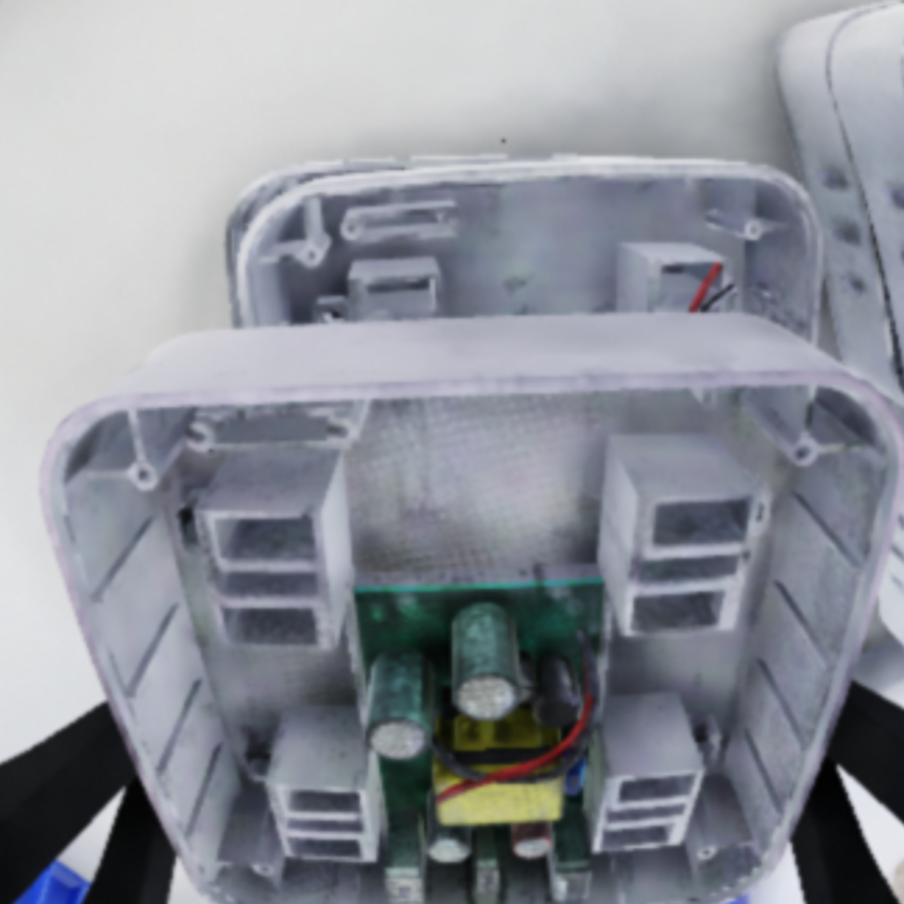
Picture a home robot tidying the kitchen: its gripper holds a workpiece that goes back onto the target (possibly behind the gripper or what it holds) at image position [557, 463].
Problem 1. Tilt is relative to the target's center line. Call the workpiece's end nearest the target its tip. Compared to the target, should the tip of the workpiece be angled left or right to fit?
Left.

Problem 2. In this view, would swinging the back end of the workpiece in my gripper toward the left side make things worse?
Yes

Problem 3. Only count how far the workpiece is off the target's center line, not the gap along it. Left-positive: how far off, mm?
19.4 mm

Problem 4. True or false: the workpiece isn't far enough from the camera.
False
